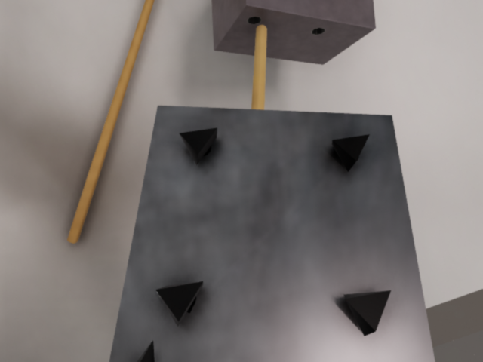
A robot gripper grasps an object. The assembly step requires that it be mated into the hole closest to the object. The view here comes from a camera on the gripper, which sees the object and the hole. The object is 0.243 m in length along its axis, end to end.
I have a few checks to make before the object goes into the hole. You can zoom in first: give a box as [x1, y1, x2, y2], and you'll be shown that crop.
[220, 0, 320, 100]
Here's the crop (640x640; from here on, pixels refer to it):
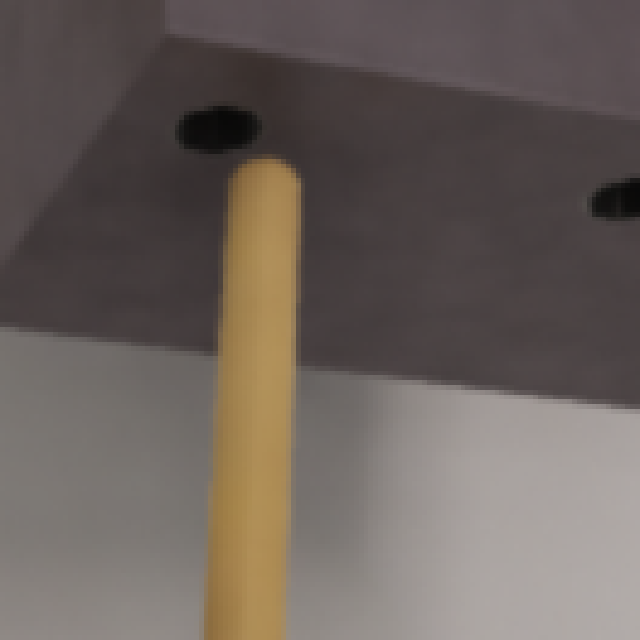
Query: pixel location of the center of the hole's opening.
(218, 130)
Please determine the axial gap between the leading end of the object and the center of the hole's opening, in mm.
3 mm
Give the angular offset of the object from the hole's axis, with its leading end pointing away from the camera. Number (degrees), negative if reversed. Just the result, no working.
+6
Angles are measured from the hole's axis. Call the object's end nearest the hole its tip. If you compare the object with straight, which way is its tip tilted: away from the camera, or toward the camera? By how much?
Away from the camera, 6 degrees
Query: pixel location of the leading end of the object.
(265, 169)
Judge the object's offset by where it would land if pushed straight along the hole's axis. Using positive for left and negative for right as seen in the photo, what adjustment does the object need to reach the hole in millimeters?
+3 mm
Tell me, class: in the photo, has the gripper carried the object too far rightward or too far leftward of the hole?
It has carried it too far rightward.
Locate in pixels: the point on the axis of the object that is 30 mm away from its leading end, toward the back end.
(246, 577)
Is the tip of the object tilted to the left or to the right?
The tip is tilted to the right.
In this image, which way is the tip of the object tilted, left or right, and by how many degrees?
Right, 5 degrees
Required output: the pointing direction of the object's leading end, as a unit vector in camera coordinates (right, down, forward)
[0.05, -0.98, 0.20]
